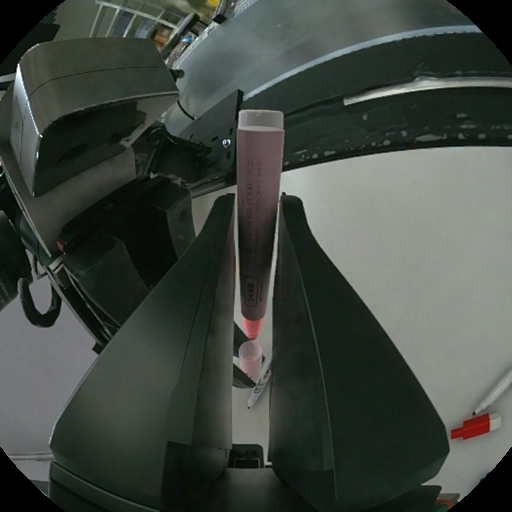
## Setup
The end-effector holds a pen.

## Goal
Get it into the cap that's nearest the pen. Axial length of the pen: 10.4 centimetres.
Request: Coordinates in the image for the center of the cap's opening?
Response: (250, 351)

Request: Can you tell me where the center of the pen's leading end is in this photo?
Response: (252, 339)

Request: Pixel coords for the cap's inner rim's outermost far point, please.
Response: (250, 342)

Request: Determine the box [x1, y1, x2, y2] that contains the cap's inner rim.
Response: [240, 342, 260, 360]

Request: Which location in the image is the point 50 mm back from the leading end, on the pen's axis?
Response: (254, 273)

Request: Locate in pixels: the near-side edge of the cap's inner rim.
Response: (250, 360)

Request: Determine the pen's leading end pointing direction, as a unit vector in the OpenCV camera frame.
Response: [-0.03, 0.77, 0.64]

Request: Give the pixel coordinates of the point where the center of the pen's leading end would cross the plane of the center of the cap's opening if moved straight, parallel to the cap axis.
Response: (252, 342)

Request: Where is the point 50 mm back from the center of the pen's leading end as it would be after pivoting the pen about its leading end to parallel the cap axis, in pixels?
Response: (253, 275)

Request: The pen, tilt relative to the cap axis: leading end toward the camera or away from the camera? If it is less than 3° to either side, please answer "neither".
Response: neither

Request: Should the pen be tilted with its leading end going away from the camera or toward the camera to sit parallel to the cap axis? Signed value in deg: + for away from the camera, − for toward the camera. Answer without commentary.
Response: +1

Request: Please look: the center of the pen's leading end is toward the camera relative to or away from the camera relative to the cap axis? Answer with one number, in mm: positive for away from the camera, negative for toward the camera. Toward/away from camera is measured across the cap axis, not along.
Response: +5.6

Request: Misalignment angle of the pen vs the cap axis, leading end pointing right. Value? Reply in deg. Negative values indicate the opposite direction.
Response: 0

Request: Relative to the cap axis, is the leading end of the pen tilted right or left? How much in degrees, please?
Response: 0°

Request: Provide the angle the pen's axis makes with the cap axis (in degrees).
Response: 1°
